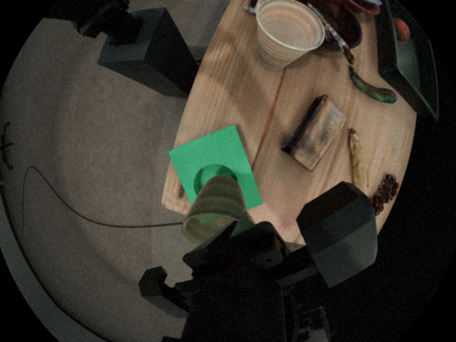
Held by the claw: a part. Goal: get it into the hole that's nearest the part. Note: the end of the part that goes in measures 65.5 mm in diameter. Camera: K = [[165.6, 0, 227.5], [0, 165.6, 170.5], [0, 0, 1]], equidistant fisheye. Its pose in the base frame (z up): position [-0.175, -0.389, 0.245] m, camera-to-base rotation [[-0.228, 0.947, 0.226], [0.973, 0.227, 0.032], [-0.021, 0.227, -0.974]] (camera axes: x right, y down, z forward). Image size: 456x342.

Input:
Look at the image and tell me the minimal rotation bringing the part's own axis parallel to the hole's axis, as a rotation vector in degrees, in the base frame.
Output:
[2, -22, 0]

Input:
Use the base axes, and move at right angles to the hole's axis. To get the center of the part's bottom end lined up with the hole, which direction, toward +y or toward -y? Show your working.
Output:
Move to the right ≈ -11.8 mm, along [-0.01, 1.00, 0.00]
Move away from the viewer ≈ 2.2 mm, along [1.00, 0.01, 0.00]
y: -11.8 × 1.0 + 2.2 × 0.01 = -11.8 mm
So: -y

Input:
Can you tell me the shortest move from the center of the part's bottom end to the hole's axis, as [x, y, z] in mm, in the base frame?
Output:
[2.3, -11.8, 0.0]

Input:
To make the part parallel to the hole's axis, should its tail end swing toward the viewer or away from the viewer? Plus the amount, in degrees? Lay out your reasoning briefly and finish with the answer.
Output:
If it were straight, the part would be seen about 20° from end-on
It's seen about 42° from end-on
Its tail end leans 42 - 20 = 22° away from the viewer, so its leading end points toward the viewer
So: toward, 22 degrees

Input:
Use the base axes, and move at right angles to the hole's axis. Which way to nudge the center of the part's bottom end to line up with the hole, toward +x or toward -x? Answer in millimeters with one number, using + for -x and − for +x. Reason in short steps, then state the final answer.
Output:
Move to the right ≈ -11.8 mm, along [-0.01, 1.00, 0.00]
Move away from the viewer ≈ 2.2 mm, along [1.00, 0.01, 0.00]
x: -11.8 × -0.01 + 2.2 × 1.0 = 2.3 mm
So: -2.3

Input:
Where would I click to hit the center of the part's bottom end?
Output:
[222, 189]

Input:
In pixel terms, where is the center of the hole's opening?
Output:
[215, 186]

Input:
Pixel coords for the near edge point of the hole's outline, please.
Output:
[220, 164]

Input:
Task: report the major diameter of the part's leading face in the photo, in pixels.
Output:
36 px

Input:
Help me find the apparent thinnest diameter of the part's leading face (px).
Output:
27 px

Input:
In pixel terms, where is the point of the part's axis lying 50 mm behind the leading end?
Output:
[218, 215]

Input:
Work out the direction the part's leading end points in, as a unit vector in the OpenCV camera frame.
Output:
[0.07, -0.57, 0.82]

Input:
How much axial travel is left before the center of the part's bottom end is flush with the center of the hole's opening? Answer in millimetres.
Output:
Unclear at this size: about 7 to 34 mm. A closer look would help.

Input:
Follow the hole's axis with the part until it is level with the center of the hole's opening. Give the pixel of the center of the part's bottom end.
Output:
[223, 186]
